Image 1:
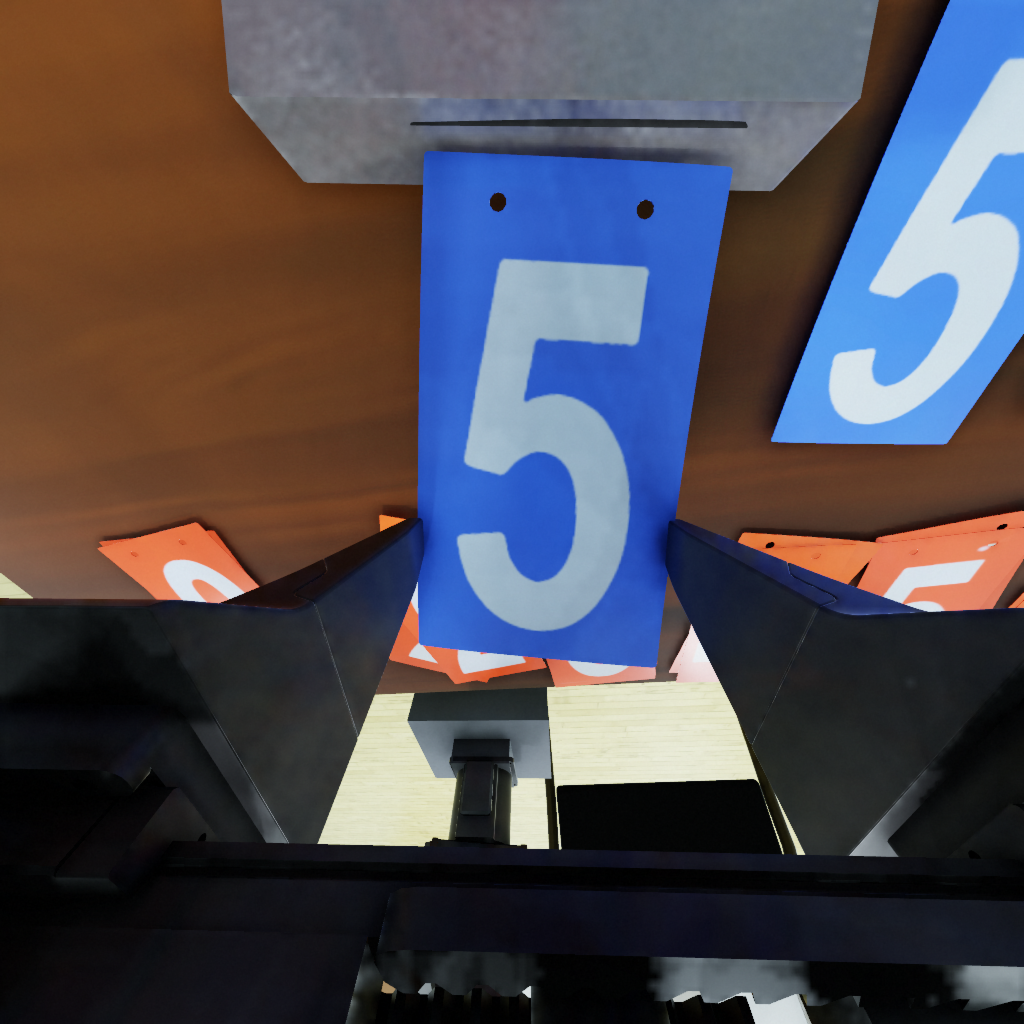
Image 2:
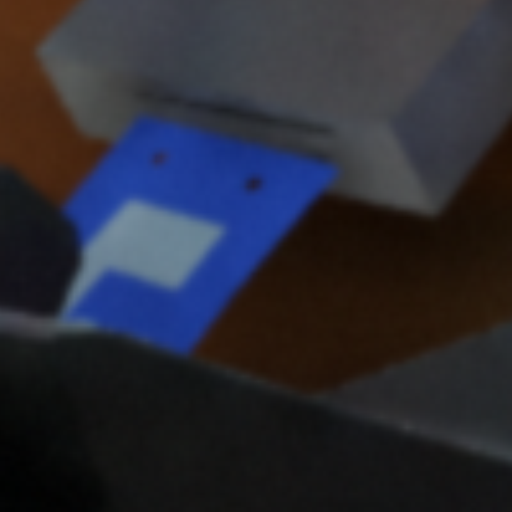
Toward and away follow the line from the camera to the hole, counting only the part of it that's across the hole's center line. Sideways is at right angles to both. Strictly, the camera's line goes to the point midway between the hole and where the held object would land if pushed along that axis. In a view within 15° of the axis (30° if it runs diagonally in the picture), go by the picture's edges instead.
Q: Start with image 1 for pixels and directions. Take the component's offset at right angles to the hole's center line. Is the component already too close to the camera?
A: No

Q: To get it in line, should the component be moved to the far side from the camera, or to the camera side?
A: To the camera side, 5.8 mm.
